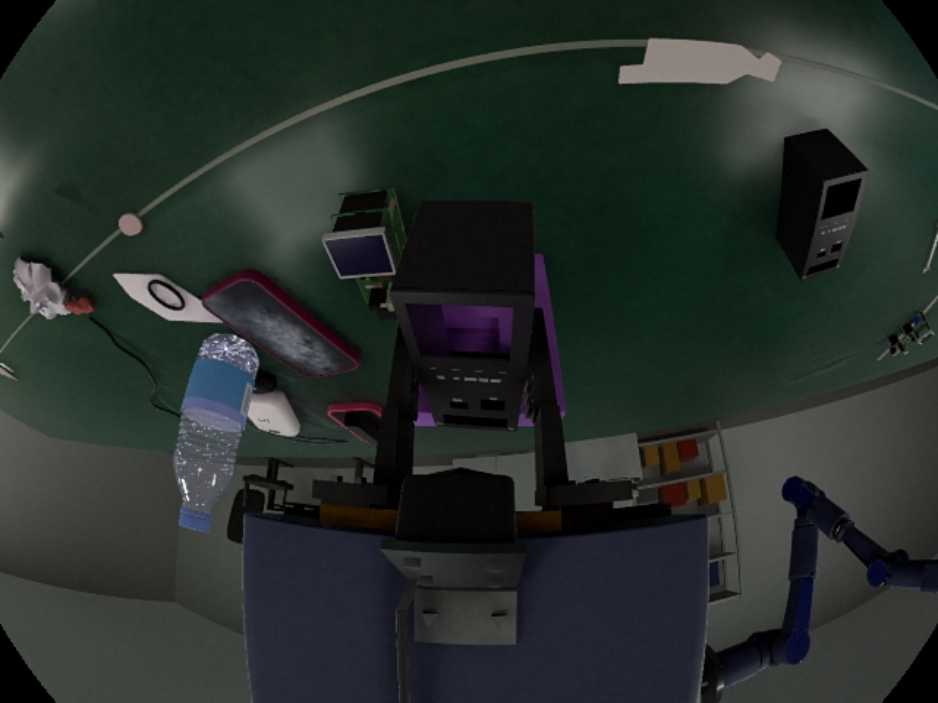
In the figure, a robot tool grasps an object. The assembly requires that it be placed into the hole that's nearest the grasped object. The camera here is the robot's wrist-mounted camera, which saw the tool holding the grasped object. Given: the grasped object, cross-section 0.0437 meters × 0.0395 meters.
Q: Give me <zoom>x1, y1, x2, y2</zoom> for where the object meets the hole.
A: <zoom>300, 140, 710, 550</zoom>
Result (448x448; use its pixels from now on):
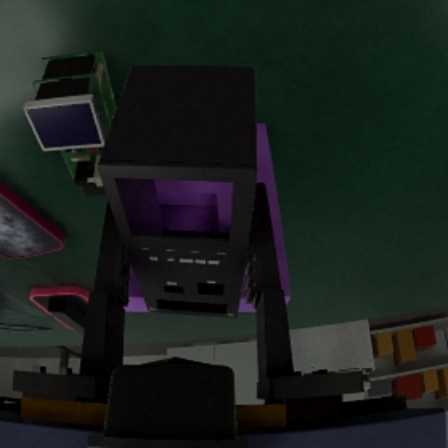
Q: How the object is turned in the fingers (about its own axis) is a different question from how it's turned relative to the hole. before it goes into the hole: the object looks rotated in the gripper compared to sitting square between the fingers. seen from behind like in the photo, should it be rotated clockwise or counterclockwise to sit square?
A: counterclockwise
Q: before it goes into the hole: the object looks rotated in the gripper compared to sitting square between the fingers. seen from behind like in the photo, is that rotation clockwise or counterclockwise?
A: clockwise
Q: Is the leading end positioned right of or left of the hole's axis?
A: Right
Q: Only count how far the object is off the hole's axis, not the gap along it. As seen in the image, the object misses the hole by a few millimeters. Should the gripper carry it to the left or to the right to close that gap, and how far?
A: To the left, 10.6 mm
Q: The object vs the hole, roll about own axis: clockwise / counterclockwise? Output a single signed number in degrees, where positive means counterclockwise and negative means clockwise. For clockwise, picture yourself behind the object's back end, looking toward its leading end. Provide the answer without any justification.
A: -6
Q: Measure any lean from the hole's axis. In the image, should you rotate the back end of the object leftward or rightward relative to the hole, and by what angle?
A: Rightward, 6°
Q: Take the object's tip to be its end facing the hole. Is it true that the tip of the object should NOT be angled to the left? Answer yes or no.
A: no
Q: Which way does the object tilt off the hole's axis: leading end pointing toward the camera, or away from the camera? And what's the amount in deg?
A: Toward, 3°
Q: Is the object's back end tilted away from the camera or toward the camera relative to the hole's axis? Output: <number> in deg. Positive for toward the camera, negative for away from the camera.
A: -3
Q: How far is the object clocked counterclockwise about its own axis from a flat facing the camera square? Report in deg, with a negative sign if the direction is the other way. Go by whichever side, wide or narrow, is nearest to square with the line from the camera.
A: -9
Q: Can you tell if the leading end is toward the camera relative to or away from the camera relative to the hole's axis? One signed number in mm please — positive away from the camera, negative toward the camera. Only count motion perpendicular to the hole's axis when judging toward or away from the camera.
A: -25.1
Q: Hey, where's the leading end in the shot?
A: (197, 272)
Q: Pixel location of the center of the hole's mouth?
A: (179, 228)
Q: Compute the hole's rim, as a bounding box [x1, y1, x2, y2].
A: [136, 191, 221, 269]
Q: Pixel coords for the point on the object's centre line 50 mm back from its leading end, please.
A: (192, 208)
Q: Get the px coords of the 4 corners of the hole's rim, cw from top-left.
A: (141, 191), (217, 193), (221, 269), (136, 268)
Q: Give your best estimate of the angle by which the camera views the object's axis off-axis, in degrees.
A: 27°
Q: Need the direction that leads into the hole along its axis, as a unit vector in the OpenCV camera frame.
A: [-0.04, 0.49, 0.87]
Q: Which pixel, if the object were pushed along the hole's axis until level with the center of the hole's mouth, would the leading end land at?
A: (196, 276)
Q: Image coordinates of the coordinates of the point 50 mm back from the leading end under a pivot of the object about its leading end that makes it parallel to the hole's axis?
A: (205, 215)
